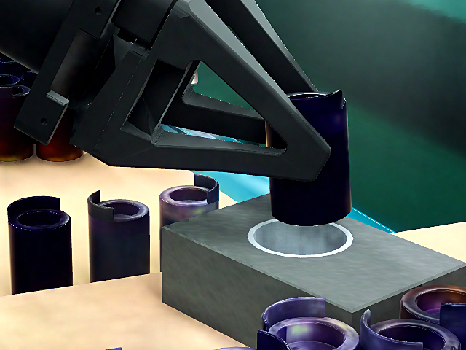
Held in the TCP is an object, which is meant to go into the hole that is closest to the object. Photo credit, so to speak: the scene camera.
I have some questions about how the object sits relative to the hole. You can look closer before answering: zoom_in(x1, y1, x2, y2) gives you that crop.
zoom_in(180, 40, 440, 300)
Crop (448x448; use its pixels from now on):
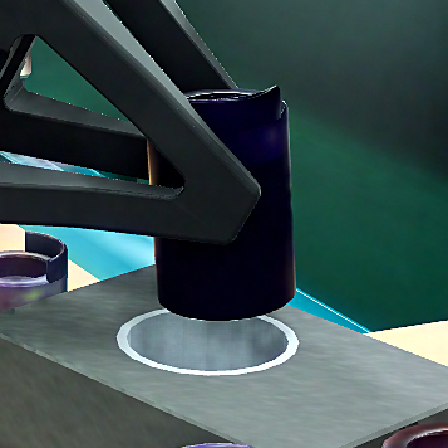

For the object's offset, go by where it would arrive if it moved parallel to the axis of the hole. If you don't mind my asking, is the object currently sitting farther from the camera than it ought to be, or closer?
farther

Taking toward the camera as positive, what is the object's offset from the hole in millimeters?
-1.3 mm

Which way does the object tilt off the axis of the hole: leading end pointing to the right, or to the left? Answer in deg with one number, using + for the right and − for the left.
5

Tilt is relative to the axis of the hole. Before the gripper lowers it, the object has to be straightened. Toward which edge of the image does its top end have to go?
Right
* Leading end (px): [226, 295]
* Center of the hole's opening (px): [207, 339]
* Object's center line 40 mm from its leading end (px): [217, 122]
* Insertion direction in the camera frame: [-0.01, 0.94, 0.34]
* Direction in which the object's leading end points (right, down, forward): [0.07, 0.94, 0.35]
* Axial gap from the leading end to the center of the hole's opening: 9.9 mm
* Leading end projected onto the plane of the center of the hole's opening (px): [225, 337]
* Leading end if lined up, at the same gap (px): [208, 297]
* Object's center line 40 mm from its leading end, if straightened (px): [232, 121]
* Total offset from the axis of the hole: 4.2 mm
